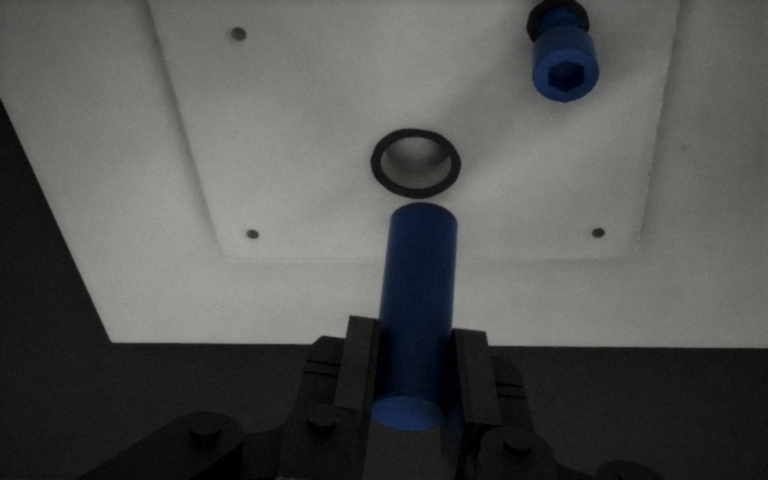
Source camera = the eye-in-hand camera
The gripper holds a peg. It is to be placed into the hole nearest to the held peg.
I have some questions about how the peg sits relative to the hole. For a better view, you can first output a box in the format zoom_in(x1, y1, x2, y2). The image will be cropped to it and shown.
zoom_in(250, 10, 670, 430)
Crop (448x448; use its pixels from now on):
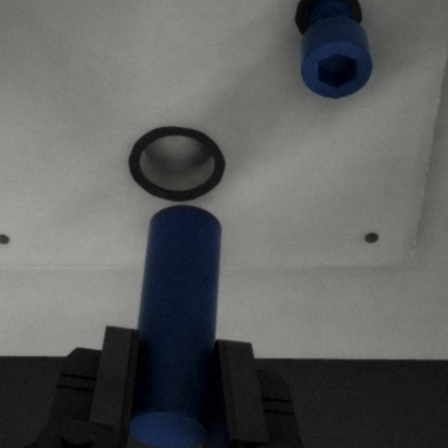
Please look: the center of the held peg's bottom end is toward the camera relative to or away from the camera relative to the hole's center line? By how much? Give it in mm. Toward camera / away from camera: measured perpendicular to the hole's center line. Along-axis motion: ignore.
Away, 5.7 mm
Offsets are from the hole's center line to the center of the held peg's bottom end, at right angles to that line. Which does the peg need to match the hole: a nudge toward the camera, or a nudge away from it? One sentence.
It needs a nudge toward the camera.
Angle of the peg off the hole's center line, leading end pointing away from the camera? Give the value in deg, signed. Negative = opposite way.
-7
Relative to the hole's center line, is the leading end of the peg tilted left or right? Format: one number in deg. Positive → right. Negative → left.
1
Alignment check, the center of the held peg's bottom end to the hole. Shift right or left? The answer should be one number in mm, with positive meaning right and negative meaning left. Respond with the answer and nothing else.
-2.8
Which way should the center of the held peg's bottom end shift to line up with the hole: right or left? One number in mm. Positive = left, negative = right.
2.8
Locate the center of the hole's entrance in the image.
[177, 165]
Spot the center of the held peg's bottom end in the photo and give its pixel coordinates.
[185, 227]
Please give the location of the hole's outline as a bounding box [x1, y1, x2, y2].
[139, 136, 213, 193]
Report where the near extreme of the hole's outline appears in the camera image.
[178, 135]
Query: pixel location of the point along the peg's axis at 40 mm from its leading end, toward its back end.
[171, 385]
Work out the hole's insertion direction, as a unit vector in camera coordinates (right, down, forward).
[0.07, -0.70, 0.71]
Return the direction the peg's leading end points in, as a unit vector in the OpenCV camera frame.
[0.09, -0.79, 0.61]
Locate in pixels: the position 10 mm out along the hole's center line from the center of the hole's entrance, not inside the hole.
[174, 194]
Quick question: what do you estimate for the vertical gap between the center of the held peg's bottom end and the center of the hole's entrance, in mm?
14.2 mm
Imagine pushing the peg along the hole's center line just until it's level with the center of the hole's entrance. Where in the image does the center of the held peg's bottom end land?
[187, 184]
